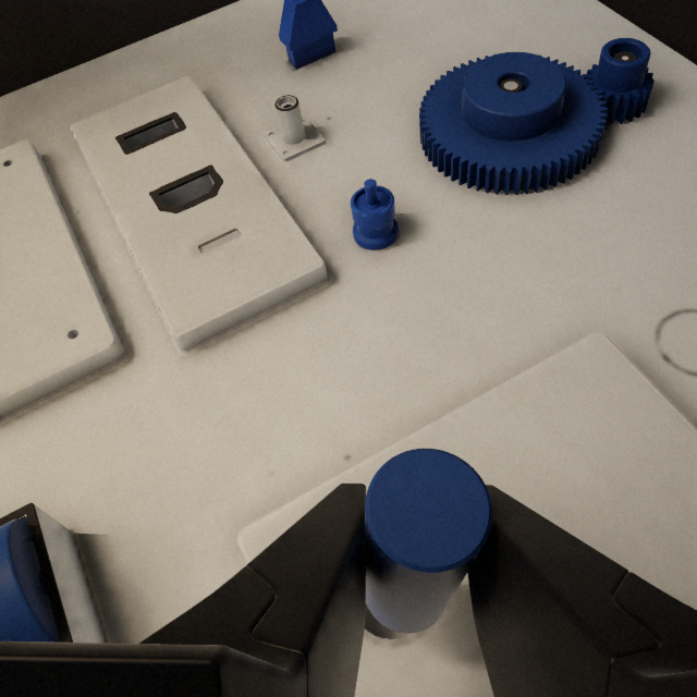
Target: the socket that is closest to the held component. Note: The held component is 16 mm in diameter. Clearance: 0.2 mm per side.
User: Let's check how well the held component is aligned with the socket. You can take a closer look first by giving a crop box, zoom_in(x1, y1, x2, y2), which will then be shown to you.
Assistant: zoom_in(240, 380, 540, 680)
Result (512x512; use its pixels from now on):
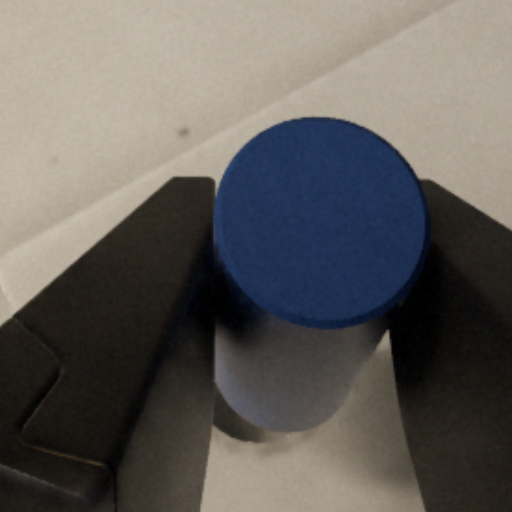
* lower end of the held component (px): x=283, y=355
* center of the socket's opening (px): x=258, y=370
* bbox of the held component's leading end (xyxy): [210, 281, 356, 433]
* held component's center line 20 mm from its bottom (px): x=295, y=311
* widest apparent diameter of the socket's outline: 139 px
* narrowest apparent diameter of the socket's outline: 132 px
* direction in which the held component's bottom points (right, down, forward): [0.01, 0.51, 0.86]
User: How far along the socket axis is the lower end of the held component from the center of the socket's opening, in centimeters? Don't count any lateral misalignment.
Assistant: Hard to tell from nearly end-on: roughly 0.8 to 2.5 cm. A look from the side would help.
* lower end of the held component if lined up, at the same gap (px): x=247, y=326
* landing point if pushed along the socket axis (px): x=290, y=396
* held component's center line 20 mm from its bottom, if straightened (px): x=274, y=301
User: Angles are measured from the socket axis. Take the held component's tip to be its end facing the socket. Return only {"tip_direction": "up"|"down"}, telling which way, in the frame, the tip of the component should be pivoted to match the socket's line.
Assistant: {"tip_direction": "down"}
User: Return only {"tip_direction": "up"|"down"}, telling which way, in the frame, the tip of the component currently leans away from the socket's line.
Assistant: {"tip_direction": "up"}
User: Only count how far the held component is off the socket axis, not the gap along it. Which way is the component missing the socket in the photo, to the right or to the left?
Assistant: It's missing it to the right.
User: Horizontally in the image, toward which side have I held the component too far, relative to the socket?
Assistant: The right.
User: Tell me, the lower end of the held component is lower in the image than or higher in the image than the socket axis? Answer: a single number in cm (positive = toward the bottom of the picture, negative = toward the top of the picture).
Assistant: 0.3
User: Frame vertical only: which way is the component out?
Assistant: Toward the bottom
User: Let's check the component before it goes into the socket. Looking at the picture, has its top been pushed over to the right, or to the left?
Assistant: Right
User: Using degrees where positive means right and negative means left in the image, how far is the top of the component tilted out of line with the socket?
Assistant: 6°
